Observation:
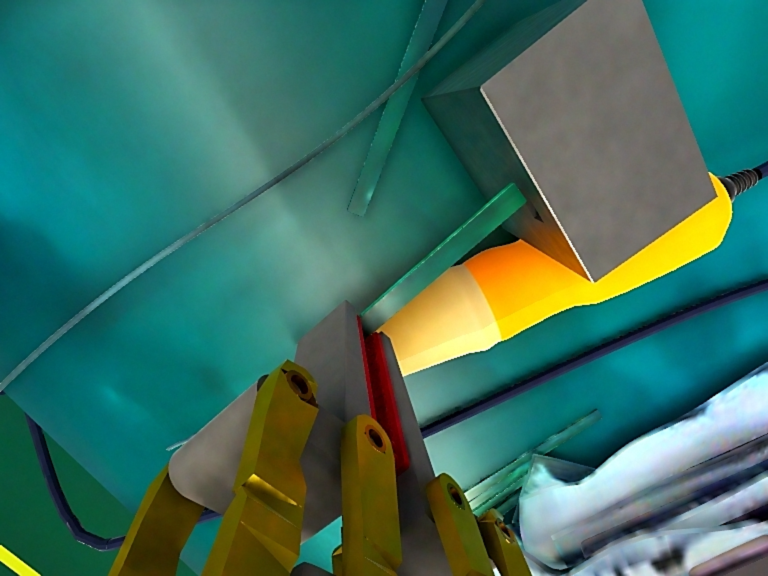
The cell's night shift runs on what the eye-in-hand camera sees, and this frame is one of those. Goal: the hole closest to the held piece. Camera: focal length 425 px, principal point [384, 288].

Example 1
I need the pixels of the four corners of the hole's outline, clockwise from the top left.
[515, 186], [524, 190], [544, 222], [534, 218]
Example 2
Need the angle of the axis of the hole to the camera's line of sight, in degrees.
76
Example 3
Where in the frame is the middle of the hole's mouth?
[529, 204]
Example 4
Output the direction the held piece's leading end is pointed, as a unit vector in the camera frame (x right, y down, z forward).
[0.74, -0.65, -0.20]
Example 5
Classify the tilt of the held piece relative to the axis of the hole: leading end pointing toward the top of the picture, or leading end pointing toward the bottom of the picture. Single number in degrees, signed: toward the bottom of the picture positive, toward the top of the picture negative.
-4
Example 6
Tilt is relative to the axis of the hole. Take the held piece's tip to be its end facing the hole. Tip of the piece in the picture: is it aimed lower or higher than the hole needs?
higher
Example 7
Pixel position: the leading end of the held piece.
[519, 191]
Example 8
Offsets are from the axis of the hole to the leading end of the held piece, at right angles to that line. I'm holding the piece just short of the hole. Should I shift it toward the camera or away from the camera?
I should shift it away from the camera.
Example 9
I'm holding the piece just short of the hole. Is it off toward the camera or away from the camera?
It's off toward the camera.
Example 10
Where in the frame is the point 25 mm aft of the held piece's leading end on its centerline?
[457, 245]
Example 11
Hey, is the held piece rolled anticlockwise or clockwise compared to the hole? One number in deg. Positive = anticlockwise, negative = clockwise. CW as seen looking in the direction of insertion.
-5
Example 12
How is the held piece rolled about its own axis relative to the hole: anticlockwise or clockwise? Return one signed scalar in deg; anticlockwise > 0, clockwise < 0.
-5
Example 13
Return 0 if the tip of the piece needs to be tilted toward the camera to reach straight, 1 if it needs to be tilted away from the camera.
1
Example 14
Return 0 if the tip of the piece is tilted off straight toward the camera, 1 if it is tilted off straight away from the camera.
0
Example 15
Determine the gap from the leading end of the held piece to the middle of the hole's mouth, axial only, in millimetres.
1.9
